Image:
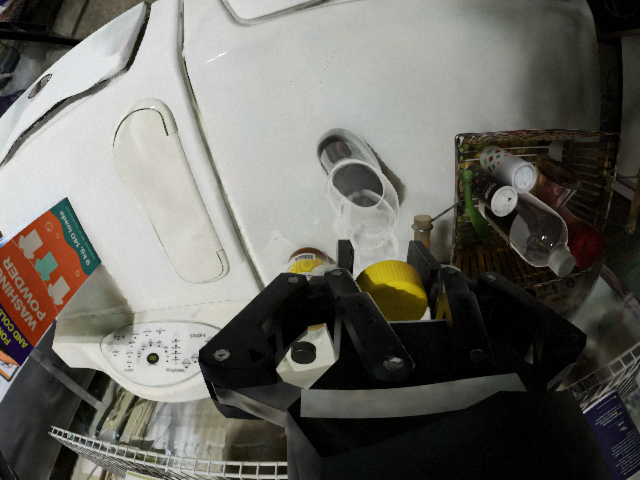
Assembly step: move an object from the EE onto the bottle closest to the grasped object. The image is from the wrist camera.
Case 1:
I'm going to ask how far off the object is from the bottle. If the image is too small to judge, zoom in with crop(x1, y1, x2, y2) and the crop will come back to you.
crop(290, 160, 480, 350)
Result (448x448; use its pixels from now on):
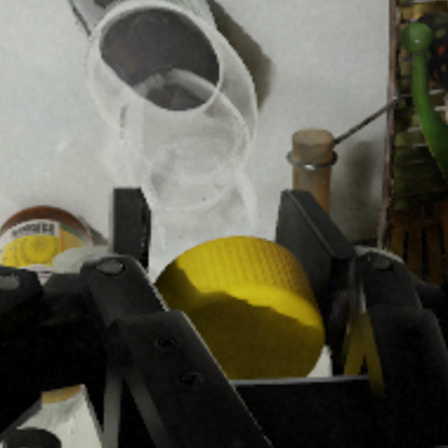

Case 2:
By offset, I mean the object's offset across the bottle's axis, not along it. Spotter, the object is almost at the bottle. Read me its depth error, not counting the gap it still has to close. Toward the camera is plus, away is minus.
+9.6 mm
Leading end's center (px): (228, 302)
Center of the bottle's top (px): (209, 224)
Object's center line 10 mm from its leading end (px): (236, 334)
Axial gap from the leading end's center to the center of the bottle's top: 42.4 mm
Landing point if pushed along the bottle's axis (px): (198, 196)
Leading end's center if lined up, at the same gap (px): (239, 332)
